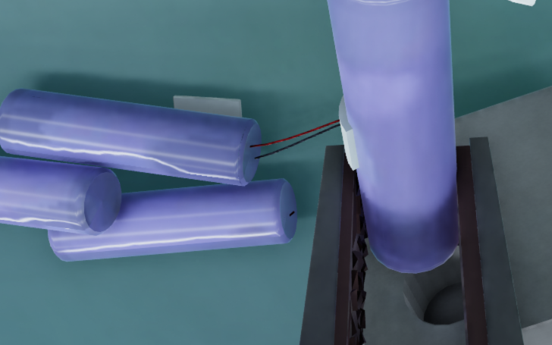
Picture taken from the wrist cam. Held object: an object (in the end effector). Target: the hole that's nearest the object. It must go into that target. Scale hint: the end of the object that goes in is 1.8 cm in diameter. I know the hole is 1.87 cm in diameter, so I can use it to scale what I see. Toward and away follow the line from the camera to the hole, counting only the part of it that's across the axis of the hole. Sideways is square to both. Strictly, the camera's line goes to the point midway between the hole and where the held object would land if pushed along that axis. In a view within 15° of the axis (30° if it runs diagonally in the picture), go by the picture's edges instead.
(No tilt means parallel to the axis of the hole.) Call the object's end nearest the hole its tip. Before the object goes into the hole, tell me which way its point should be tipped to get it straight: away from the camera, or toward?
Away
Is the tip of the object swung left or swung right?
It's swung left.
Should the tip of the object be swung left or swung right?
It should be swung right.
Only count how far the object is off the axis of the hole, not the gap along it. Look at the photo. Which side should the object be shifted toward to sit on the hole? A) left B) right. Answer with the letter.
B
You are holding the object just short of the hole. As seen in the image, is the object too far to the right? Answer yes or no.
No
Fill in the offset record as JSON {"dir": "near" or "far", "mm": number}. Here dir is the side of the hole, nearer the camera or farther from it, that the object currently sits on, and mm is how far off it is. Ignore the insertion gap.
{"dir": "far", "mm": 2.3}
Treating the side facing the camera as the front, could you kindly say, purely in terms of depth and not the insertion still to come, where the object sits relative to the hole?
Behind it
